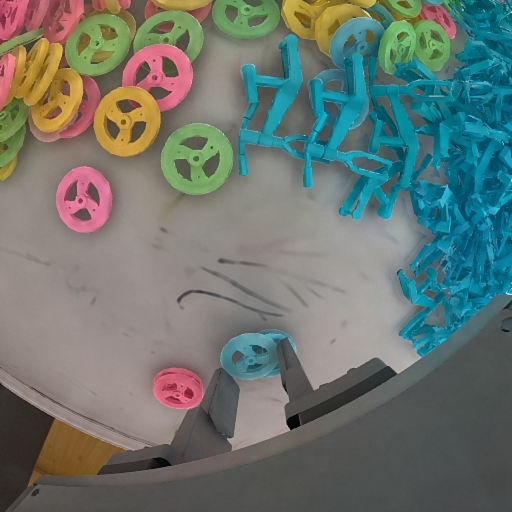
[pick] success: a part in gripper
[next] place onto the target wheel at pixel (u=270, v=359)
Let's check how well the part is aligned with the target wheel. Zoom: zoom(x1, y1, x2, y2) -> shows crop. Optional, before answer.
zoom(150, 270, 300, 420)
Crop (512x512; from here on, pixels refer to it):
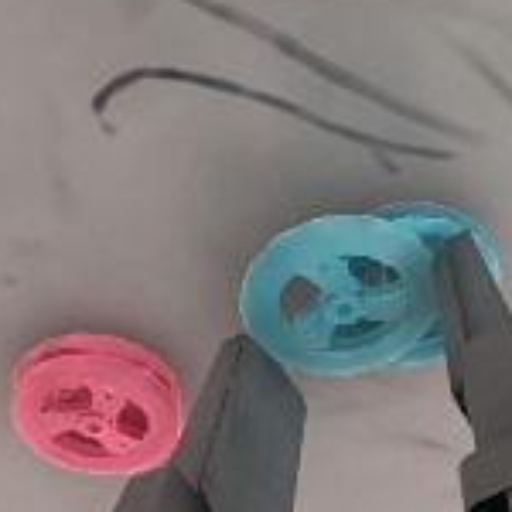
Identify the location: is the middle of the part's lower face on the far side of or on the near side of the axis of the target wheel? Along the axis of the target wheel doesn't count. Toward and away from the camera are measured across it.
Near side
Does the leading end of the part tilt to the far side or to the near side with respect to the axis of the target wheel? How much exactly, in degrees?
1° to the far side
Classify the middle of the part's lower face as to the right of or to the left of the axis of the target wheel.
Left
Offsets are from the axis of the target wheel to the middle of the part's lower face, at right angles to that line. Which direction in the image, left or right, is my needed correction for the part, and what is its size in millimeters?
Right, 10 mm
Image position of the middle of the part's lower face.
[340, 288]
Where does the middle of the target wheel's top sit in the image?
[410, 306]
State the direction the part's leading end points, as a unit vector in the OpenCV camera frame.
[-0.14, -0.32, 0.94]
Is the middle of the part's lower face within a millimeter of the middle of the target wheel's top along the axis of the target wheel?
Yes
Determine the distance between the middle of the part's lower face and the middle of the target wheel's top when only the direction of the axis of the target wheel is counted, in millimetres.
1
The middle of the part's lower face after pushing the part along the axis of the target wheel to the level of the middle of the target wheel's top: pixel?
[340, 286]
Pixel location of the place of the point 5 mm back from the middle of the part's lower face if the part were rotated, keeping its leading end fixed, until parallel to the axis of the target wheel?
[345, 310]
